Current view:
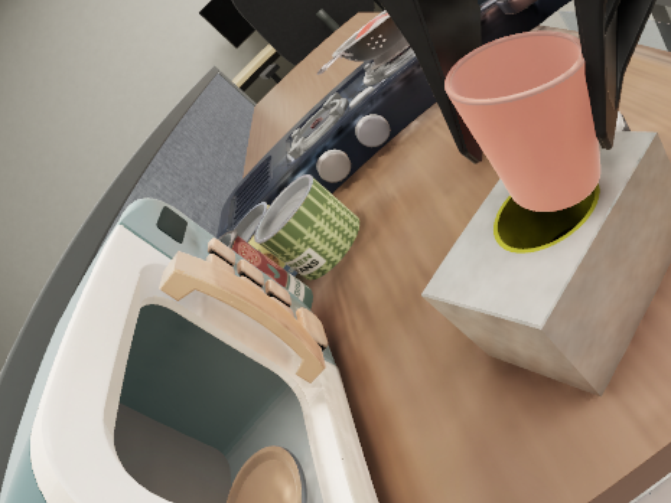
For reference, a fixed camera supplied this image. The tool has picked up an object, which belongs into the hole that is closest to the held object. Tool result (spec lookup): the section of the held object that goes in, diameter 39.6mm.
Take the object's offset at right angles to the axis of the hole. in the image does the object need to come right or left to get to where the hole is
left

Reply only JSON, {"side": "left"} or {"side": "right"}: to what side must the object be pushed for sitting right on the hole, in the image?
{"side": "left"}

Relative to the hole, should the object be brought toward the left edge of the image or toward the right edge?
It should be brought toward the left edge.

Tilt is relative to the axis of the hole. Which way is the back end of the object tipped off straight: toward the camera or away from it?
The back end is tipped toward the camera.

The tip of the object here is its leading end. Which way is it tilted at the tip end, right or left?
left

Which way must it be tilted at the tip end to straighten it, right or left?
right

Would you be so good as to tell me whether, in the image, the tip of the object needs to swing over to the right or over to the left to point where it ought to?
It needs to swing 11° over to the right.
